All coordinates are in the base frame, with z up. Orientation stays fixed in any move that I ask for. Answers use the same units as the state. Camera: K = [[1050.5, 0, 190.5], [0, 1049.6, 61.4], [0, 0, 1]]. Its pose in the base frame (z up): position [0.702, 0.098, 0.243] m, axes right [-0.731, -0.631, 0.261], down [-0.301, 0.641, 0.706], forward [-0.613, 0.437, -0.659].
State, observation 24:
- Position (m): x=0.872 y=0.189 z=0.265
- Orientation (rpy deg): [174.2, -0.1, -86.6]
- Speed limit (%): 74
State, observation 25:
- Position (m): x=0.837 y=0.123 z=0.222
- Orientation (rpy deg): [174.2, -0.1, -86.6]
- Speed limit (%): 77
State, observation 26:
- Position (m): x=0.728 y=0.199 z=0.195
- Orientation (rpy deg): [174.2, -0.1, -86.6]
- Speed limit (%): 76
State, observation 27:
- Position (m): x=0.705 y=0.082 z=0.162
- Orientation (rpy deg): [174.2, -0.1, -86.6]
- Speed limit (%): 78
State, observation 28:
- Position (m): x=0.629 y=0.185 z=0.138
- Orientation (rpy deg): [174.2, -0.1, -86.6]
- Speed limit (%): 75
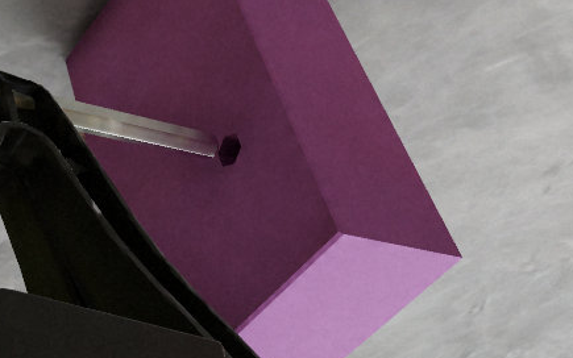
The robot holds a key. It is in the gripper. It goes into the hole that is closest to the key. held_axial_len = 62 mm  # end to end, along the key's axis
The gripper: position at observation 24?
x=0.872 y=0.189 z=0.265
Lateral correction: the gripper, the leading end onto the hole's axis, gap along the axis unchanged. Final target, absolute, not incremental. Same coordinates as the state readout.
x=0.629 y=0.185 z=0.138
